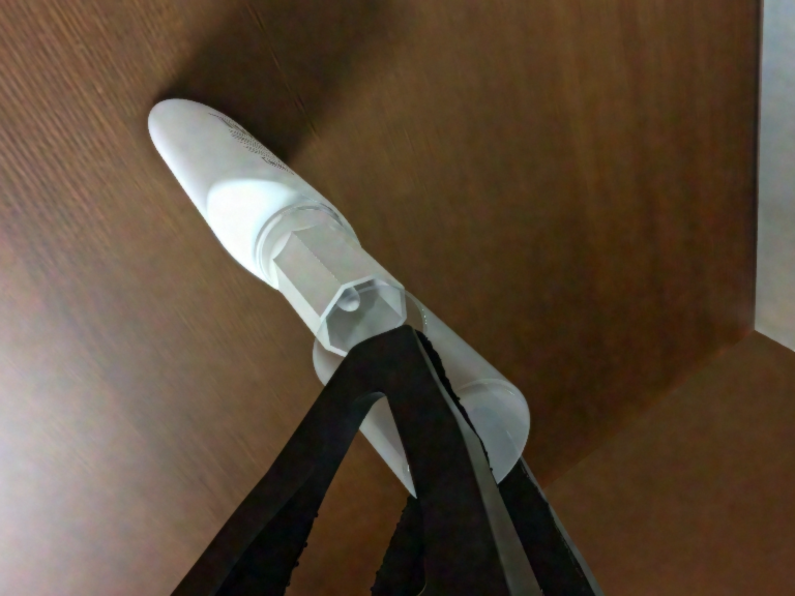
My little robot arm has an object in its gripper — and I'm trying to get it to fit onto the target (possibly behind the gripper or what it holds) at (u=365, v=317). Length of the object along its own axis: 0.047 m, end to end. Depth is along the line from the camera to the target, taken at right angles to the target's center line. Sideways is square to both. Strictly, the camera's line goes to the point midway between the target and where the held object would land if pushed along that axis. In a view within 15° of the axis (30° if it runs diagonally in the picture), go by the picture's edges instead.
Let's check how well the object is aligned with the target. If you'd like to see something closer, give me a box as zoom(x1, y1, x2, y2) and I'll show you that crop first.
zoom(240, 220, 450, 430)
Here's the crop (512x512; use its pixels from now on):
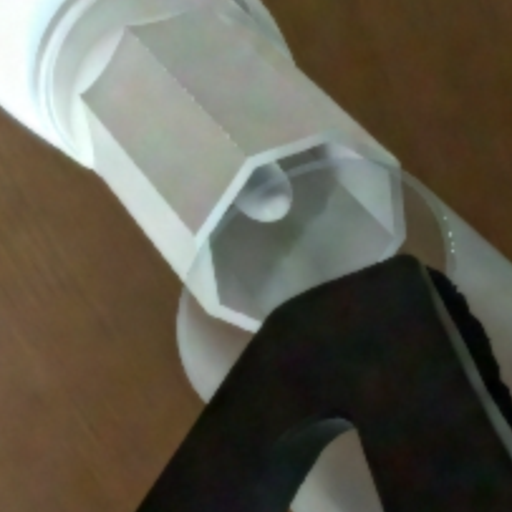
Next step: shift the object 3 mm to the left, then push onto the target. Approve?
No. That move goes the wrong way. Swing the object's rear end 4 degrees away from the viewer, pivoting on its leading end. Move the object 3 mm to the right. Then guide it straight on.
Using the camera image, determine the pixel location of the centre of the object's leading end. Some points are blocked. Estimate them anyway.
[320, 297]
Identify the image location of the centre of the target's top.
[304, 237]
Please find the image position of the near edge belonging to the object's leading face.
[234, 204]
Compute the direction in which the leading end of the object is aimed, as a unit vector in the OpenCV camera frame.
[-0.46, -0.40, 0.80]
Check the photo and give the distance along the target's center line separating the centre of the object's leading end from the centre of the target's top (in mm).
9 mm
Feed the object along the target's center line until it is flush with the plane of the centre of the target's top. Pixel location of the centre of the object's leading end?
[282, 255]
